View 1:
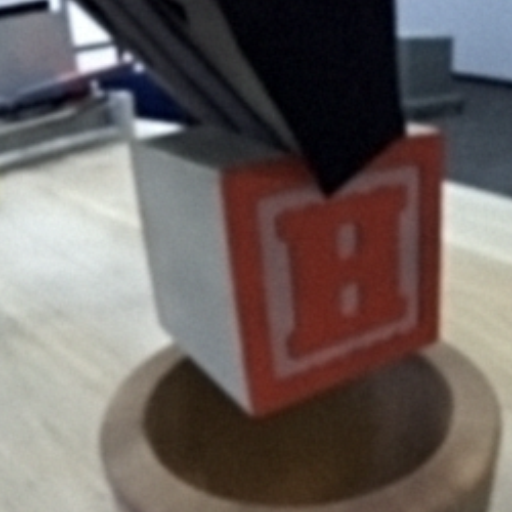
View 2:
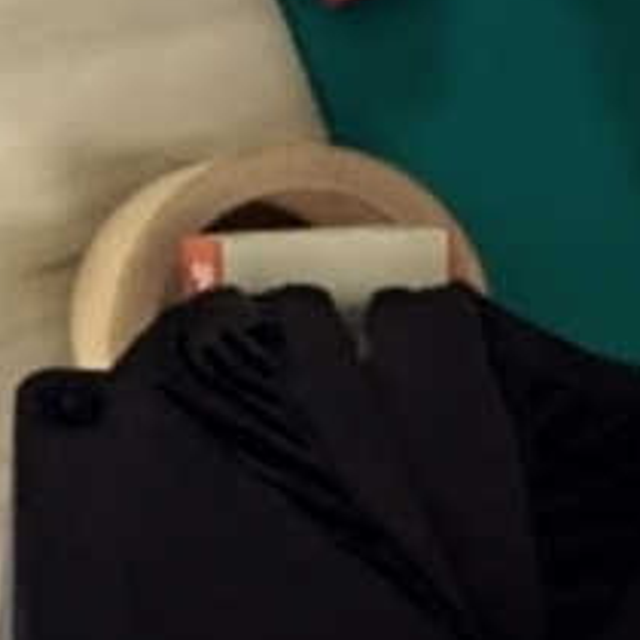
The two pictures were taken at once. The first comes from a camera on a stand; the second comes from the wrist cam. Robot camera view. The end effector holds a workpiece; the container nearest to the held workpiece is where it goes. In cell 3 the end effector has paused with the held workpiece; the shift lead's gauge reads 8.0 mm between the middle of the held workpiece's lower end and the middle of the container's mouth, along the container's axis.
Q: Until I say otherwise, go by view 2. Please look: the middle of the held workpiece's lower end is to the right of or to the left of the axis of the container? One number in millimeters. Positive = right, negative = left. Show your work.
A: Leading end at [291, 331], container at [304, 340]
Gap along the axis ≈ 8.0 mm
Pushed straight in, it lands at [278, 328]
Its miss has a component of 25.6 px left
Scale that way ≈ 6.67 px/mm
Offset = 25.6 / 6.67 = 3.8 mm
Final answer: -3.8

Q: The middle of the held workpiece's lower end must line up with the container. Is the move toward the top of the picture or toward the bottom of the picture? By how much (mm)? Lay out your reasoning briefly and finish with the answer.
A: Leading end at [291, 331], container at [304, 340]
Gap along the axis ≈ 8.0 mm
Pushed straight in, it lands at [278, 328]
Its miss has a component of 11.3 px toward the top of the picture
Scale that way ≈ 6.75 px/mm
Offset = 11.3 / 6.75 = 1.7 mm
Final answer: down, 1.7 mm

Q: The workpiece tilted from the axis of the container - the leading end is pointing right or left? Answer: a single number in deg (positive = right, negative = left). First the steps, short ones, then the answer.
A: Leading end at [291, 331]
10 mm back along its center line: [306, 337]
If it were straight, that would be at [308, 335]
The difference has a component of 1.8 px left
At about 7.2 px/mm, that's 1.8 / 7.2 = 0.2 mm
Its tail end leans asin(0.2 / 10) = 1° that way, so its leading end points right
Final answer: 1
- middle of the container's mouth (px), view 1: [298, 397]
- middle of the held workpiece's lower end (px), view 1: [292, 333]
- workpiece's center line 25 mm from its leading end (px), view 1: [277, 160]
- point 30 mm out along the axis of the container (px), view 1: [287, 192]
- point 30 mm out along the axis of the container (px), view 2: [360, 353]
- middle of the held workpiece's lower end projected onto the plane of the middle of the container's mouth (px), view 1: [295, 381]
